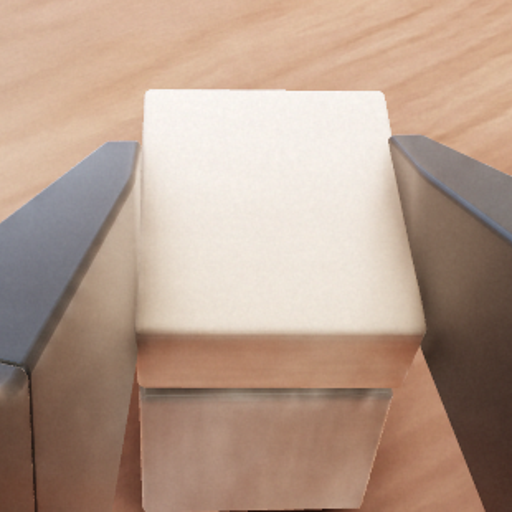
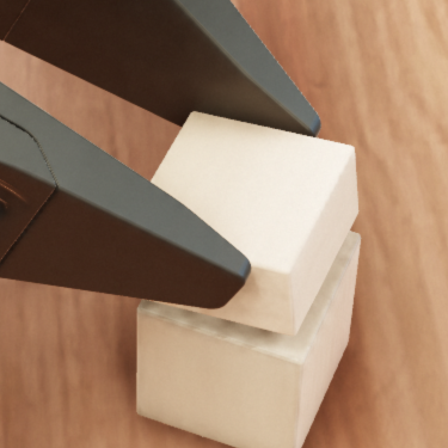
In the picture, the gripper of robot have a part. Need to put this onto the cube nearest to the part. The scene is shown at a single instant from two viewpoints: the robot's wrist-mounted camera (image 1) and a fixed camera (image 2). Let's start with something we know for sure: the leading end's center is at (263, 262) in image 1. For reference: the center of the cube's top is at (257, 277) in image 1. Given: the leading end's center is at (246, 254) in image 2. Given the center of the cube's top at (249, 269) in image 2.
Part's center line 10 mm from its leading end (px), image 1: (268, 221)
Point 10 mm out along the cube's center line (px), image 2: (250, 230)

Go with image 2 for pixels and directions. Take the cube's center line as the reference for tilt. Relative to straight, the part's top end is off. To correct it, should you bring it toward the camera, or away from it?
toward

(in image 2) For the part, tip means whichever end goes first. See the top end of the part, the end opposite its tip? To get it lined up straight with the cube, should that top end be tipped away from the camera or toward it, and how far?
Toward the camera, 4 degrees.
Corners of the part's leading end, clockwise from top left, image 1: (148, 155), (367, 157), (403, 391), (137, 389)
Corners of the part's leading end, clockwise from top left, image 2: (200, 175), (360, 212), (295, 339), (129, 297)
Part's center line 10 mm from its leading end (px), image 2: (241, 211)
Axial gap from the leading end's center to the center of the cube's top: 4.1 mm
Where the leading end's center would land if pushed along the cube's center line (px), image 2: (245, 270)

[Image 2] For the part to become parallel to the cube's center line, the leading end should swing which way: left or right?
Left

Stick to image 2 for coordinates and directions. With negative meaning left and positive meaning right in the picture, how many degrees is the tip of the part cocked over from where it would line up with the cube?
6°
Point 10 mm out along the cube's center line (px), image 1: (264, 228)

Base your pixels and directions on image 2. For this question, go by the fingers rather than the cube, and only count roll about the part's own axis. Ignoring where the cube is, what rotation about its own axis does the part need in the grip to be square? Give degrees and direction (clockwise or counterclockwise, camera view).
2° counterclockwise

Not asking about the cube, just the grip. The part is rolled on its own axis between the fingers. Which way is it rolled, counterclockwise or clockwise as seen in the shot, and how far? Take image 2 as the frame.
Clockwise, 2°

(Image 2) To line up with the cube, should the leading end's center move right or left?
Right

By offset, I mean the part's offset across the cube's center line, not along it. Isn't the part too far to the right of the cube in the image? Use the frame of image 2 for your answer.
No

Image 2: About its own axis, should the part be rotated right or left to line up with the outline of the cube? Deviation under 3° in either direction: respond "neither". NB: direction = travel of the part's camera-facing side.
neither
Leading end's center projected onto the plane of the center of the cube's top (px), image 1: (260, 281)
